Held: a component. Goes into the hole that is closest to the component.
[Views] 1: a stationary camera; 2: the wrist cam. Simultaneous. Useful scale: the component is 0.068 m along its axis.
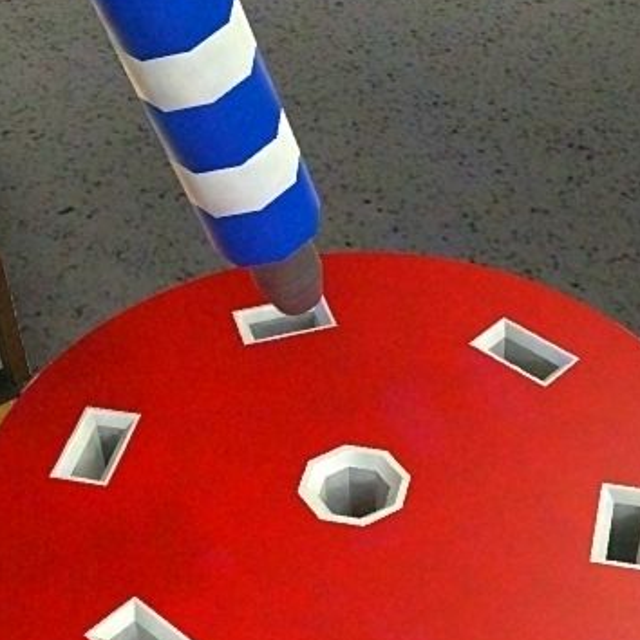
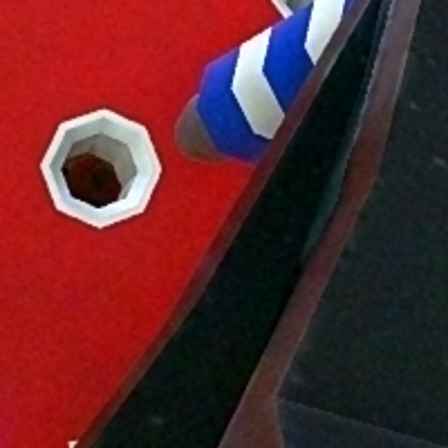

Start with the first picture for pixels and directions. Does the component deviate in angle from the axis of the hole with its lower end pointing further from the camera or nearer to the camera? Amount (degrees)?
4° further

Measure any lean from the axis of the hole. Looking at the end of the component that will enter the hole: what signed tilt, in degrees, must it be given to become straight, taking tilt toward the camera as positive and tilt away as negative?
4°

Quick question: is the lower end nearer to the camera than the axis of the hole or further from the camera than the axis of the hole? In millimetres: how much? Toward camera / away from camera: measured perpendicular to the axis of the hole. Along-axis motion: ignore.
2 mm further

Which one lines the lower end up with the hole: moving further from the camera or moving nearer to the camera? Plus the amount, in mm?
2 mm nearer

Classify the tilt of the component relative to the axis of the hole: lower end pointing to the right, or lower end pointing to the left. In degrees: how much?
15° right

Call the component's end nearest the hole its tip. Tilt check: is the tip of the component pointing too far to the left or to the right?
right
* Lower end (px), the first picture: (299, 299)
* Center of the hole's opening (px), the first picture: (354, 484)
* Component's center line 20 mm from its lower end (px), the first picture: (241, 169)
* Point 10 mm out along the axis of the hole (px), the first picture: (352, 429)
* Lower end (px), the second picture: (196, 136)
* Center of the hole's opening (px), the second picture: (102, 167)
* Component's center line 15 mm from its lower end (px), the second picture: (265, 98)
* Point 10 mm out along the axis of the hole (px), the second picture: (117, 148)
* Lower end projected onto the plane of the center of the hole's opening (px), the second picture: (143, 193)
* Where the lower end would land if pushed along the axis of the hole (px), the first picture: (311, 472)
